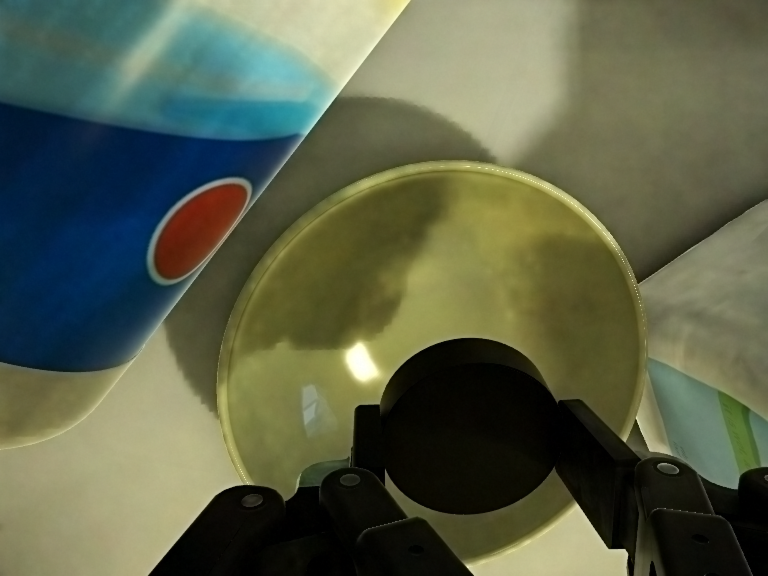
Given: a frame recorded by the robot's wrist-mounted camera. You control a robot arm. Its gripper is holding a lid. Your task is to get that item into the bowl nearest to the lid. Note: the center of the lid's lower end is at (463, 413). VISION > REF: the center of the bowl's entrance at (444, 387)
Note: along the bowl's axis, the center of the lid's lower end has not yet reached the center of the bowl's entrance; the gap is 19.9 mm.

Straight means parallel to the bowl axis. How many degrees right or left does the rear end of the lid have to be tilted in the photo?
7° right.

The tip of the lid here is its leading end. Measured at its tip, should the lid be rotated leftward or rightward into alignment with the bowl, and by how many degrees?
Leftward, 7°

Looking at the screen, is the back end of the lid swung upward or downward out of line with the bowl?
downward

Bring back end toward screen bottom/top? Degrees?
Toward screen top, 7°

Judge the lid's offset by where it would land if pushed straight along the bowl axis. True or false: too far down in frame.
False

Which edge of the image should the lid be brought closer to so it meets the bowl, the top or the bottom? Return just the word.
bottom

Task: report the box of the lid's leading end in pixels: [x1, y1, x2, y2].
[379, 337, 548, 480]

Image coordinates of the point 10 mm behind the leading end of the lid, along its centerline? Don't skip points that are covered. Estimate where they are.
(470, 434)

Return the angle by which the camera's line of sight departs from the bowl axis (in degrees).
29 deg

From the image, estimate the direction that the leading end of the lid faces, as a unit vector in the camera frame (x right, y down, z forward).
[-0.04, -0.39, 0.92]

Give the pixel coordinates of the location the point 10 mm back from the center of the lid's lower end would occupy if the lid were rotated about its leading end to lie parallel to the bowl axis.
(474, 430)

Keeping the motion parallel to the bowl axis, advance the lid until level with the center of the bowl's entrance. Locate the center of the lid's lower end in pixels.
(445, 384)

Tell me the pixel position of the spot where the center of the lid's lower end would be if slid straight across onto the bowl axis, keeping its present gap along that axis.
(462, 416)
